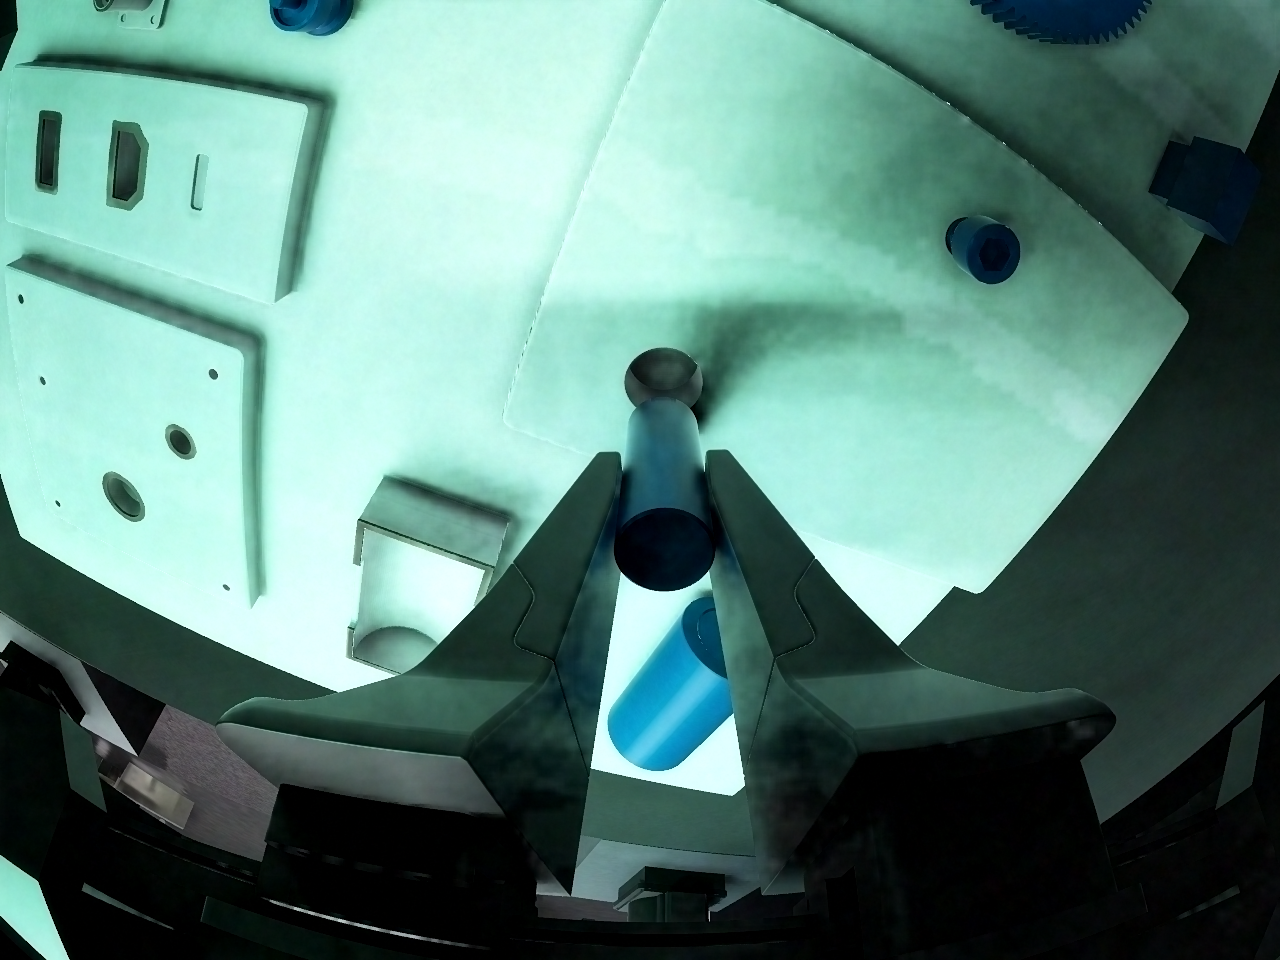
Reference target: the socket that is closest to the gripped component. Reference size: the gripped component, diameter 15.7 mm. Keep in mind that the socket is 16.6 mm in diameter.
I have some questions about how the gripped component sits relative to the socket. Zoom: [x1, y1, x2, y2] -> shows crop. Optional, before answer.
[480, 300, 890, 710]
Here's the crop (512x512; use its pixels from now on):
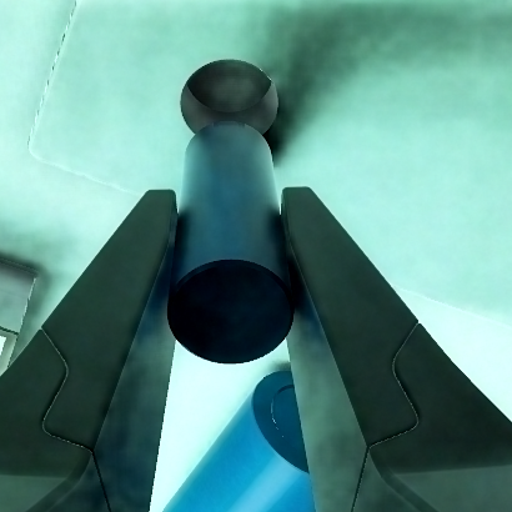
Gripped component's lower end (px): (227, 160)
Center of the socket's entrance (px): (229, 104)
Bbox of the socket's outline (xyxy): [180, 60, 277, 146]
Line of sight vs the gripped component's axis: 23 degrees
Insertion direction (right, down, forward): [0.03, -0.57, 0.82]
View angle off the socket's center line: 26 degrees
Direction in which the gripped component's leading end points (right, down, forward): [0.03, -0.46, 0.89]
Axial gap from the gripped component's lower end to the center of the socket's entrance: 1.6 mm
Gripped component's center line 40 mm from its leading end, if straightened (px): (228, 309)
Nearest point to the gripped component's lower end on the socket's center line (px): (229, 108)
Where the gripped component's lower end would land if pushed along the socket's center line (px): (227, 156)

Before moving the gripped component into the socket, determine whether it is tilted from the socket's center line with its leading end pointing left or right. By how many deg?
0 degrees

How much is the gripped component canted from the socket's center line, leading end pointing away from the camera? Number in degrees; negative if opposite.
7

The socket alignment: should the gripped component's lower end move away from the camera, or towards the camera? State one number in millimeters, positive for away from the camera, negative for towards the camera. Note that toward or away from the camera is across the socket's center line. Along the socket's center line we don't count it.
-10.5

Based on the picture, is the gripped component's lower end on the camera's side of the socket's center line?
No
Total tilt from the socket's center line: 7 degrees
